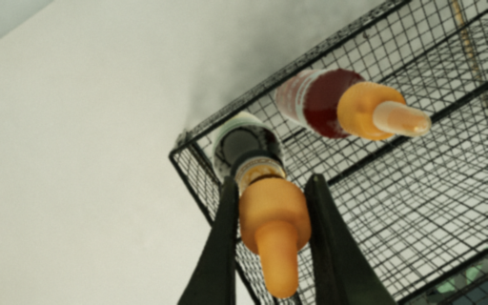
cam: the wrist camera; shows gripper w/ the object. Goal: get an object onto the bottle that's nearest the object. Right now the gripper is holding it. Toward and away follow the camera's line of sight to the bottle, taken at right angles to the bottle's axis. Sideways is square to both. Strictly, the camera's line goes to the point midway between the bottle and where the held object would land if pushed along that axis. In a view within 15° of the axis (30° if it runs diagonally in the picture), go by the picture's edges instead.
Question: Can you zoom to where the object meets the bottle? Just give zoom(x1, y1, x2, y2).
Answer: zoom(180, 95, 390, 305)
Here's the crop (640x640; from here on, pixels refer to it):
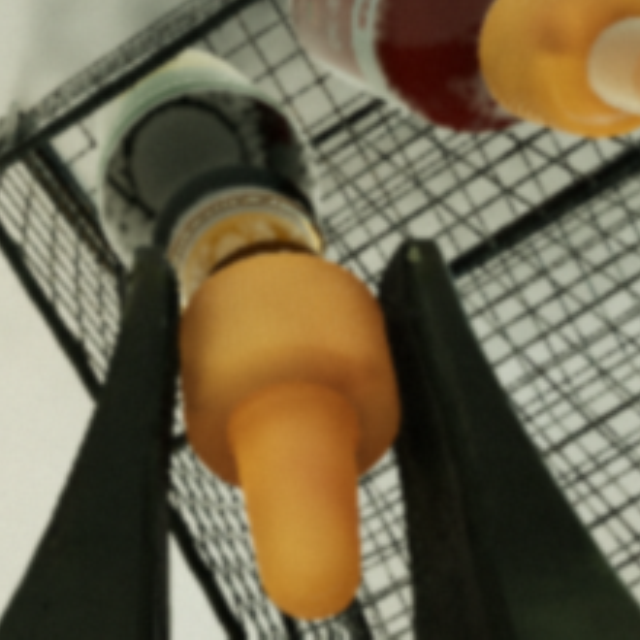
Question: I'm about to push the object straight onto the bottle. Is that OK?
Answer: Not yet. Tilt the object's tail end 13° right and 9° towards the camera, pivoting on its leading end. Then guide it straight on.
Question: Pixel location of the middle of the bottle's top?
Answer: [269, 310]
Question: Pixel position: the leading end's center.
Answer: [280, 334]
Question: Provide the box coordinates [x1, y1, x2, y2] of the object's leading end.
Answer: [178, 250, 383, 409]
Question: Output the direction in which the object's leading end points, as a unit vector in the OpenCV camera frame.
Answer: [0.01, -0.49, 0.87]
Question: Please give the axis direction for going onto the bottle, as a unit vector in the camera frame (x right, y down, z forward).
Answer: [-0.13, -0.27, 0.95]
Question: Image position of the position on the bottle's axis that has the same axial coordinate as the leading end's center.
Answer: [282, 336]
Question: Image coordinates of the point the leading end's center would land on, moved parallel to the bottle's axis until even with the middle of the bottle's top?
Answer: [267, 308]
